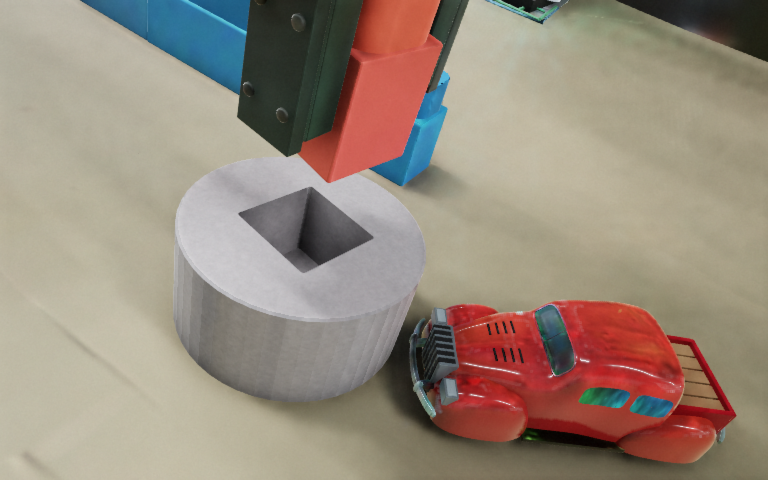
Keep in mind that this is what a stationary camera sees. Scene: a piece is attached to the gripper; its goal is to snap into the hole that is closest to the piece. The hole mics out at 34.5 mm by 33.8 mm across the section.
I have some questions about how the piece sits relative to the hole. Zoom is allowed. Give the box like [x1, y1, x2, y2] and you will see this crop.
[110, 30, 500, 420]
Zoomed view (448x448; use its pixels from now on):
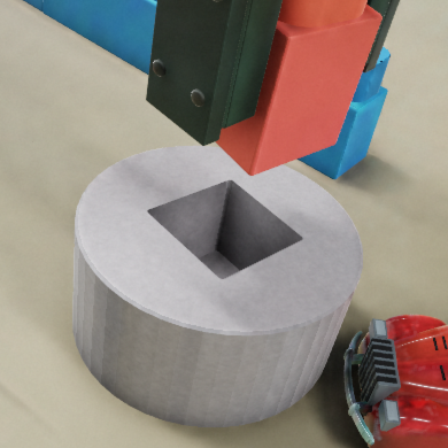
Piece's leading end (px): [257, 124]
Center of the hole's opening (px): [226, 225]
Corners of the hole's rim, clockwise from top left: [145, 210], [230, 179], [304, 238], [221, 280]
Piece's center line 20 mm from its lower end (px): [274, 59]
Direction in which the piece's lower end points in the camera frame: [-0.27, 0.68, 0.68]
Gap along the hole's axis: 36 mm
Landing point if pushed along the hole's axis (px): [234, 227]
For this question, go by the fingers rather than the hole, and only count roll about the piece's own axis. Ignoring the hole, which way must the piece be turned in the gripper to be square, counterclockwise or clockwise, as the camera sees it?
It must be turned counterclockwise in the gripper.
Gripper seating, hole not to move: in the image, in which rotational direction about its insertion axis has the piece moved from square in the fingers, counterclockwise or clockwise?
Clockwise
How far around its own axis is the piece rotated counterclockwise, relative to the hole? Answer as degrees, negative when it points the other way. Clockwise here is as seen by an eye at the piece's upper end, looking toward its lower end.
-2
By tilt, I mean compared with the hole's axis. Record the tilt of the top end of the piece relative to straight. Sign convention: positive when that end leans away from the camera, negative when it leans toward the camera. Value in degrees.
-5°
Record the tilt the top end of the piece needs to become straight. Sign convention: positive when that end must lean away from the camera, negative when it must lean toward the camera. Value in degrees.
5°
